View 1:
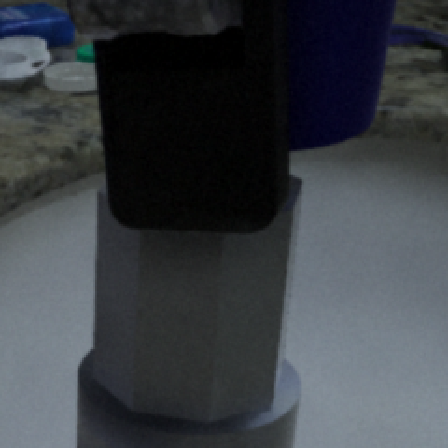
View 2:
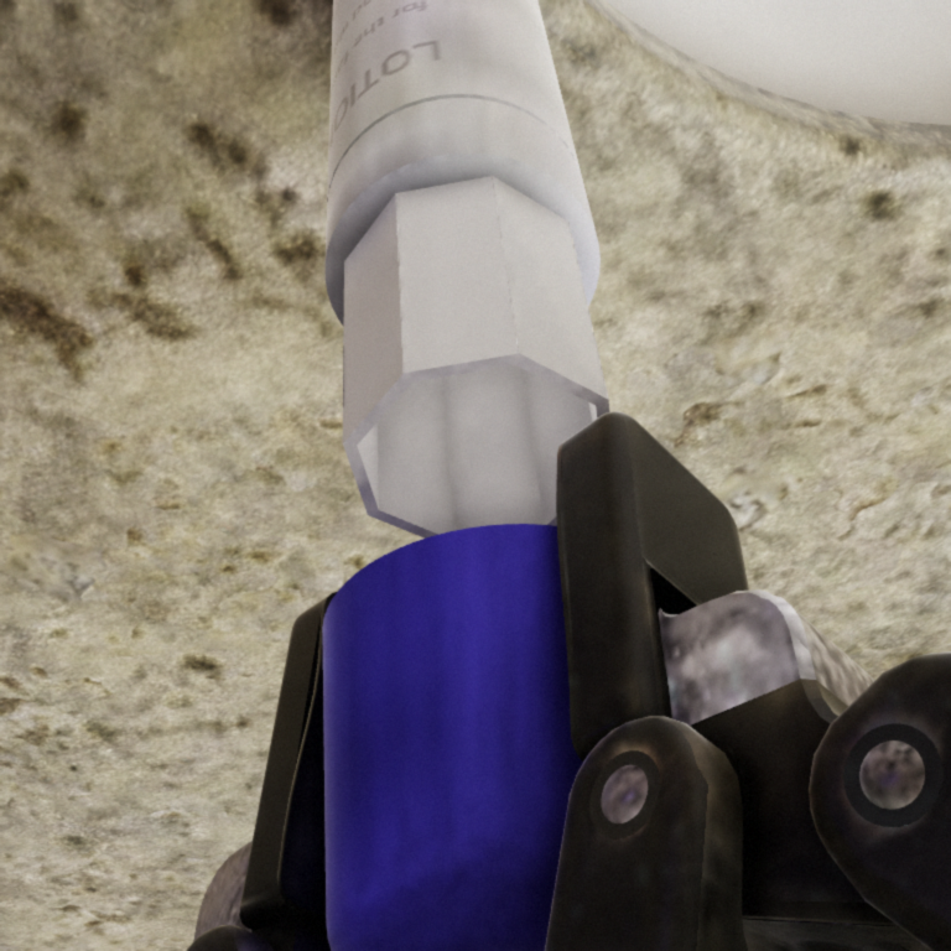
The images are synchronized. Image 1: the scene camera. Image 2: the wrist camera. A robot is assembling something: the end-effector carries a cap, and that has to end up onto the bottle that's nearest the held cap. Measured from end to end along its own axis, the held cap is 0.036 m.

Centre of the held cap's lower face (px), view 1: (237, 99)
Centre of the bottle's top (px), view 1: (201, 185)
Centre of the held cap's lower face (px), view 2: (496, 627)
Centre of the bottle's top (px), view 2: (484, 461)
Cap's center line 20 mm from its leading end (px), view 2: (516, 810)
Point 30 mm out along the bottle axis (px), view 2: (510, 697)
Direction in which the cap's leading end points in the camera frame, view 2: [-0.08, -0.77, 0.63]
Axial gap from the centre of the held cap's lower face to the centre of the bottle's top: 15.6 mm
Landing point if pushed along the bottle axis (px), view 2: (484, 516)
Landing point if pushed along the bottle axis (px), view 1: (229, 205)

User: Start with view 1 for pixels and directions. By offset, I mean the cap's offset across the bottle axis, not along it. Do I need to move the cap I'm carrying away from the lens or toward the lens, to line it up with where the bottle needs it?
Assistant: I need to move it away from the lens.

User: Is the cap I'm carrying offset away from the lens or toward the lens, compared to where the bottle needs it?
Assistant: It's offset toward the lens.

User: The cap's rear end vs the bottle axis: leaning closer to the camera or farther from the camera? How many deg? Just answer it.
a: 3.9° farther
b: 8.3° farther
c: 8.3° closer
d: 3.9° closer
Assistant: d

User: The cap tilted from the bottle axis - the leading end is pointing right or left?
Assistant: Left

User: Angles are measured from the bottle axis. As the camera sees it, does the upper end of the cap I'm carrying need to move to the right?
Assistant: No

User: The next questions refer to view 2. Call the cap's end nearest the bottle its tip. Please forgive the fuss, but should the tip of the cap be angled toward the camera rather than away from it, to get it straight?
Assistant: No

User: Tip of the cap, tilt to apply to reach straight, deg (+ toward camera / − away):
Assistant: -4.8°
